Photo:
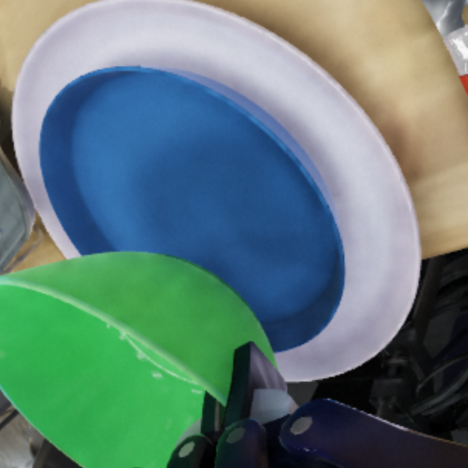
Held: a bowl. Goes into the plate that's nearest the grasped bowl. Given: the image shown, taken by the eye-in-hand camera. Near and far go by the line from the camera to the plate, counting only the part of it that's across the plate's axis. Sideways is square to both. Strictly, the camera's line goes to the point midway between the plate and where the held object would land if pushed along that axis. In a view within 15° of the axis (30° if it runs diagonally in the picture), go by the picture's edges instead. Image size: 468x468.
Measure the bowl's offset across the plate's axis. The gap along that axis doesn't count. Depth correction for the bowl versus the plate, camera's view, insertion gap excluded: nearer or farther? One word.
nearer

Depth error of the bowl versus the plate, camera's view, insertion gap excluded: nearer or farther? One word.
farther

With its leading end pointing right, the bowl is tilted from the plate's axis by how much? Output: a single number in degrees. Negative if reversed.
0

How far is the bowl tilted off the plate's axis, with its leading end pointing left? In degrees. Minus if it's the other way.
0

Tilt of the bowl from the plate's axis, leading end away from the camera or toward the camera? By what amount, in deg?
7° away
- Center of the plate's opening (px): (169, 236)
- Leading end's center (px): (183, 322)
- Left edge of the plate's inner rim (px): (42, 133)
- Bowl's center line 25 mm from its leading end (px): (158, 357)
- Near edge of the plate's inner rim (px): (246, 115)

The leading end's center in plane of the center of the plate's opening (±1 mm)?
No
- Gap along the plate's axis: 29.7 mm
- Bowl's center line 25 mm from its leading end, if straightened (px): (156, 359)
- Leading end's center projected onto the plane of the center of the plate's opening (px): (212, 283)
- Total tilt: 7°
